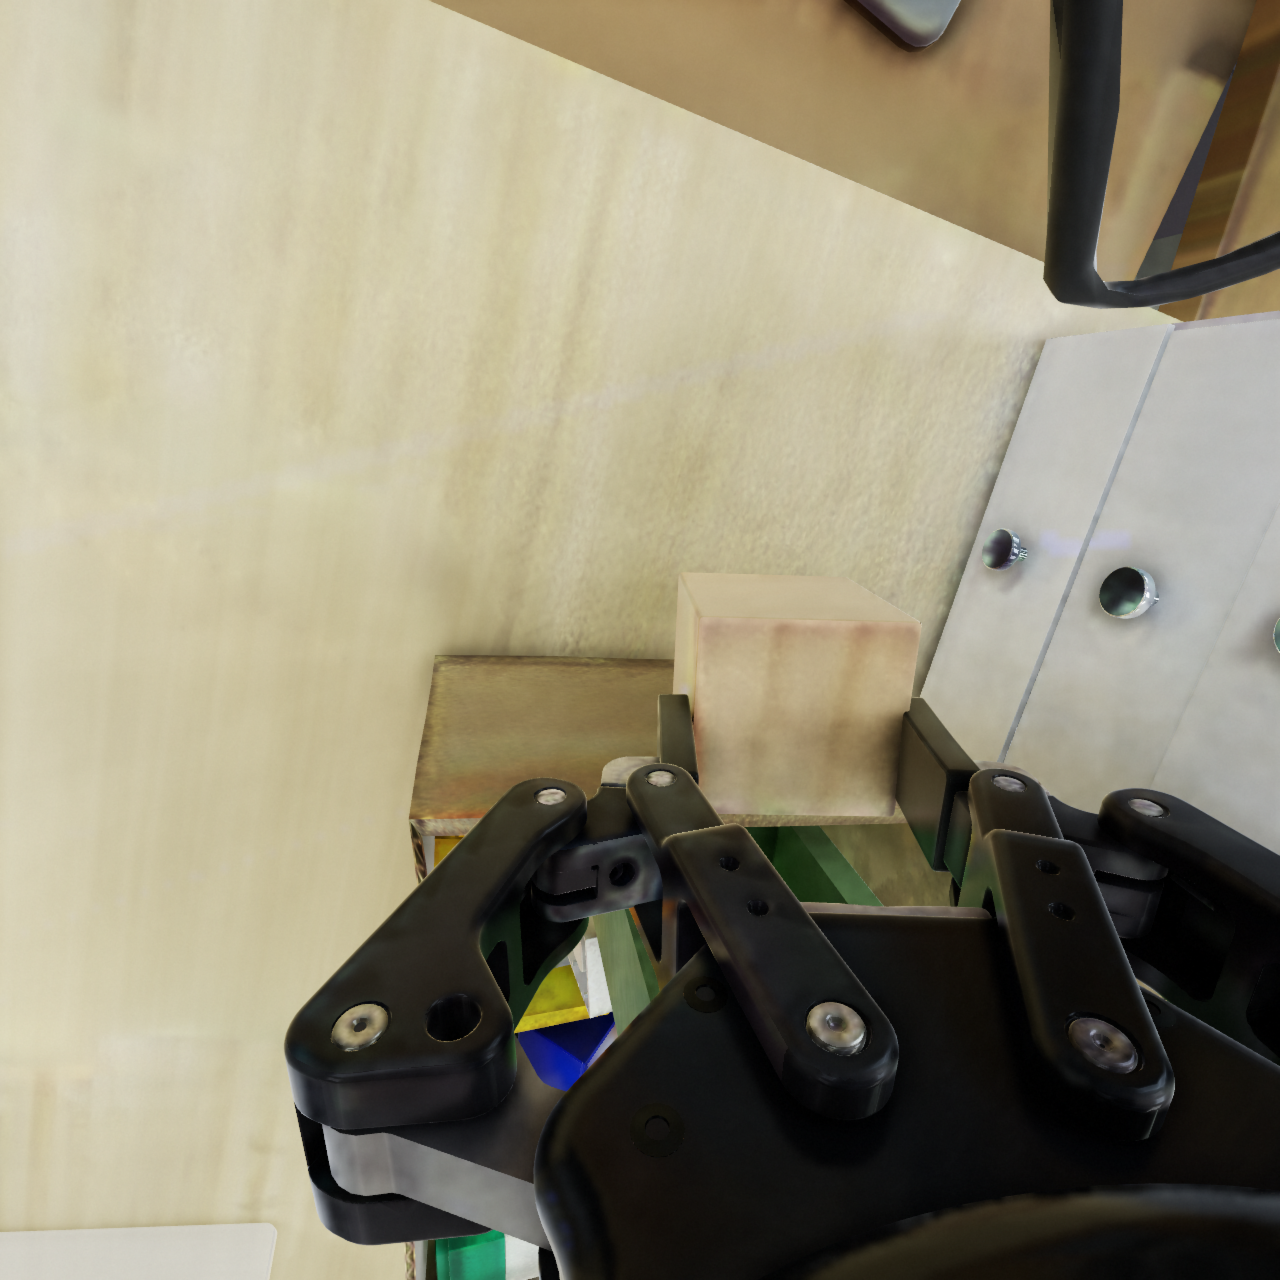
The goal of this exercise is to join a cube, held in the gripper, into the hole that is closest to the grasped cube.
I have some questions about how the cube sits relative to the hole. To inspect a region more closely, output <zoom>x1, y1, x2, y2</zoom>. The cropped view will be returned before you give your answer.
<zoom>540, 520, 1060, 1040</zoom>
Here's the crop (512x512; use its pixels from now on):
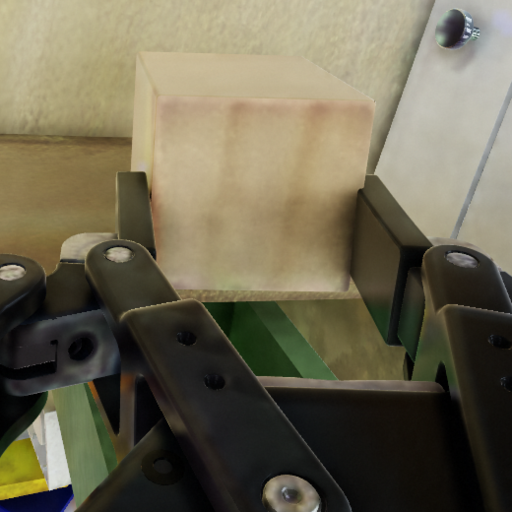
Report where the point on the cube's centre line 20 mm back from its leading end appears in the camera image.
(231, 171)
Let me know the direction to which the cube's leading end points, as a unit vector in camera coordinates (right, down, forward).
[-0.03, 0.96, 0.27]
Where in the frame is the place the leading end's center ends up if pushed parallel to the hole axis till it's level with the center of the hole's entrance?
(208, 350)
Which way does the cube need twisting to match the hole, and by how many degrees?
Counterclockwise, 10.0°
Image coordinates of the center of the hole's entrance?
(193, 338)
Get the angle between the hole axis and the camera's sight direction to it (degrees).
57.0
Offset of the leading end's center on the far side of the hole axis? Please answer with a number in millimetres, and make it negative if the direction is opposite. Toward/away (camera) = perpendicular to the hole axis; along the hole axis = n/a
-4.4
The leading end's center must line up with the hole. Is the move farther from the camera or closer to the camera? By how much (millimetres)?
4.4 mm farther
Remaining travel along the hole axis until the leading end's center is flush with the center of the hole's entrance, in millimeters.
33.5 mm
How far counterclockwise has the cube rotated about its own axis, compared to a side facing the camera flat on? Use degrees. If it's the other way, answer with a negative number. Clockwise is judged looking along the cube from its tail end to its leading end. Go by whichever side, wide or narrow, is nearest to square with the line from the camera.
+13.7
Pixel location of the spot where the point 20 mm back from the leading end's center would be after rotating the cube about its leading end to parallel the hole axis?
(236, 172)
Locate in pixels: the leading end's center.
(225, 242)
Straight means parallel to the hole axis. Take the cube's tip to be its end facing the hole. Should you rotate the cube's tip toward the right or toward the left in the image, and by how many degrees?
Toward the left, 3.3°
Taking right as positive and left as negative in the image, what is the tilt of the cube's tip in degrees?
3.3°
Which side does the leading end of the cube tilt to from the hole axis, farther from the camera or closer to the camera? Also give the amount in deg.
0.4° closer
